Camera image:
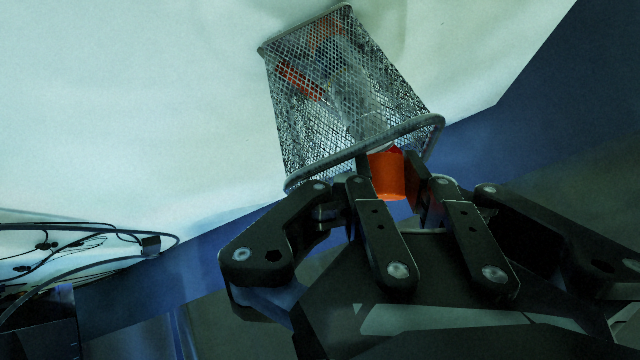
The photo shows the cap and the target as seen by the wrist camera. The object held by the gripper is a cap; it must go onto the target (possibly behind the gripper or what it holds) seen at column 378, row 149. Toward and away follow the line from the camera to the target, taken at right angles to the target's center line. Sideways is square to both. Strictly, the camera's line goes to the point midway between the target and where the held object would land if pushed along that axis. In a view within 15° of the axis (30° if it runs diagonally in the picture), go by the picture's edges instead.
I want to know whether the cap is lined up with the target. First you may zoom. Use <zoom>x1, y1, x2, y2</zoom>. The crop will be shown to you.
<zoom>330, 90, 440, 200</zoom>
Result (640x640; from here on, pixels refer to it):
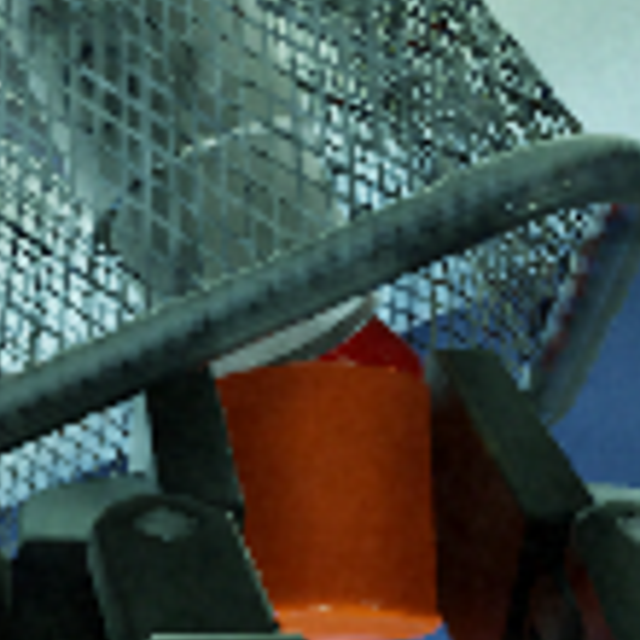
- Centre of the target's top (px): (279, 344)
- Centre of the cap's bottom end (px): (302, 400)
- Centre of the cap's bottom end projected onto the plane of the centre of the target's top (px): (279, 350)
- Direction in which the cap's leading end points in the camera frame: [0.02, -0.98, 0.21]
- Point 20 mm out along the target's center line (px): (357, 510)
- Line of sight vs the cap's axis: 73.7°
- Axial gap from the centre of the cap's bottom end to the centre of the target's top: 6.2 mm
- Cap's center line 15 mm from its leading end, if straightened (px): (361, 524)
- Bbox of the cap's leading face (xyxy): [176, 361, 433, 433]
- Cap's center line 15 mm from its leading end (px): (306, 536)
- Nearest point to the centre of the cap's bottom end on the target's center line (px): (303, 394)
